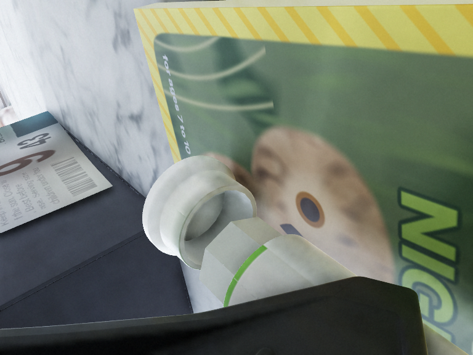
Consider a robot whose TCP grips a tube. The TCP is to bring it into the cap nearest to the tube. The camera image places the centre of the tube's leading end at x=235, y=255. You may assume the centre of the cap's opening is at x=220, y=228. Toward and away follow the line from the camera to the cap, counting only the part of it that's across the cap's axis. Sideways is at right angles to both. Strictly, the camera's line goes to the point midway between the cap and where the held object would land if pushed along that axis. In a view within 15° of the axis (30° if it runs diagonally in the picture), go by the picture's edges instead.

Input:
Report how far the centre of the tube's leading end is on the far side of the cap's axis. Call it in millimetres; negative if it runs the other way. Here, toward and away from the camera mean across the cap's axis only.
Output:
-5.1
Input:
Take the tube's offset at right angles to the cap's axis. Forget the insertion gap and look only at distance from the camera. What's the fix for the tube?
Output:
Move it away from the camera.
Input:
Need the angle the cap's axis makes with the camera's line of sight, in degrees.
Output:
49°
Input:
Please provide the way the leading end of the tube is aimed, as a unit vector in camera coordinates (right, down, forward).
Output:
[-0.60, -0.41, 0.69]
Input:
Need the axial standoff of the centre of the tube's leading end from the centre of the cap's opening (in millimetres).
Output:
14.6 mm
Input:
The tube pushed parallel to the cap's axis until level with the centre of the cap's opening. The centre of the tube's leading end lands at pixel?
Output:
x=204, y=229
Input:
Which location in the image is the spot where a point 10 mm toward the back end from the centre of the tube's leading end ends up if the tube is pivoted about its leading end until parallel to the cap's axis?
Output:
x=260, y=275
